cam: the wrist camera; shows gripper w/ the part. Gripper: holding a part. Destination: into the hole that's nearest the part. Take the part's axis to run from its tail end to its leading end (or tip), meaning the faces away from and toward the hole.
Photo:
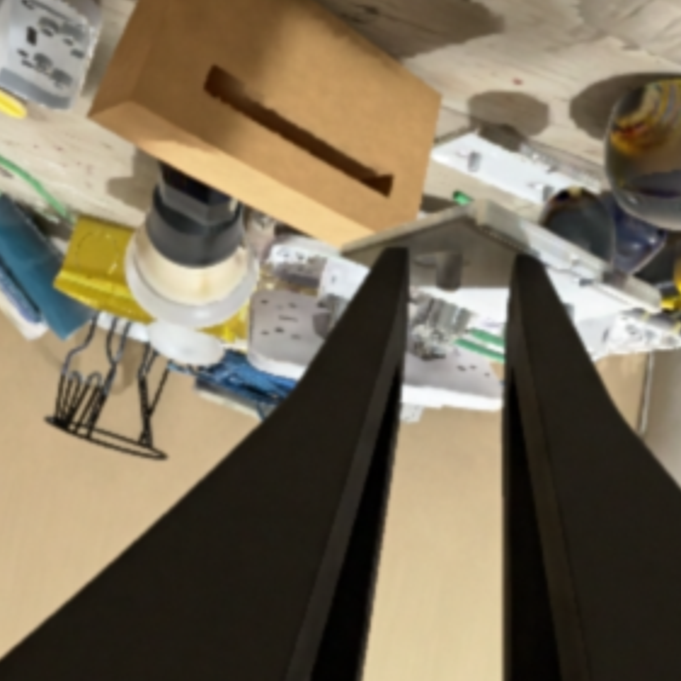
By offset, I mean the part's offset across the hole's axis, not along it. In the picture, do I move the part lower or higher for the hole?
Move it higher in the picture.

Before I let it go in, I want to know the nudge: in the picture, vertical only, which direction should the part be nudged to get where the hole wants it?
Up

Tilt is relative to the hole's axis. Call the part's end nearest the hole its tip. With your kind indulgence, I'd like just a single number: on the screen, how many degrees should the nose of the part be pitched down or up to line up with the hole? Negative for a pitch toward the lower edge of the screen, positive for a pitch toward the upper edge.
+9°

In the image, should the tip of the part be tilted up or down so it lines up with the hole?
up

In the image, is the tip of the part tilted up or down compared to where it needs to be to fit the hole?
down
